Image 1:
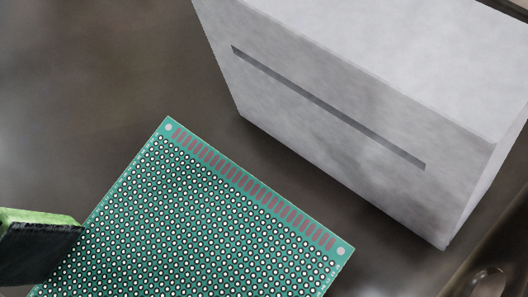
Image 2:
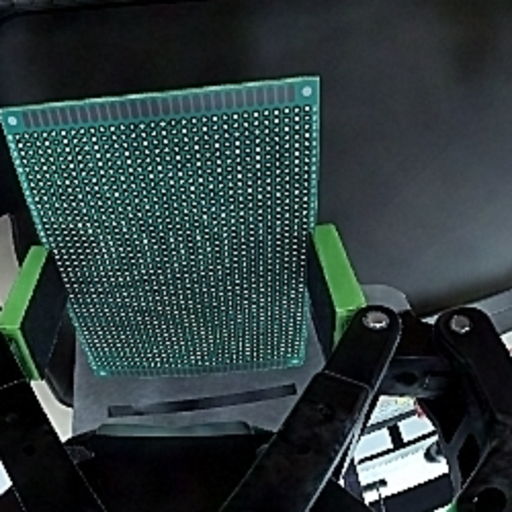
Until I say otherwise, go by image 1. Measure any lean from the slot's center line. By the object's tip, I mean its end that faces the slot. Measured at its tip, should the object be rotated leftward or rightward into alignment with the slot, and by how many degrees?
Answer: Rightward, 4°
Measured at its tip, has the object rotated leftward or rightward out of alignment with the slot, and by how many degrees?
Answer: Leftward, 4°
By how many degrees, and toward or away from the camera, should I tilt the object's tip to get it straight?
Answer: 7 degrees, away from the camera.
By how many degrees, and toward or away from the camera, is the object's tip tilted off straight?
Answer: 7 degrees, toward the camera.
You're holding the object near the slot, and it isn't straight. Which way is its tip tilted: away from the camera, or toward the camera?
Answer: toward
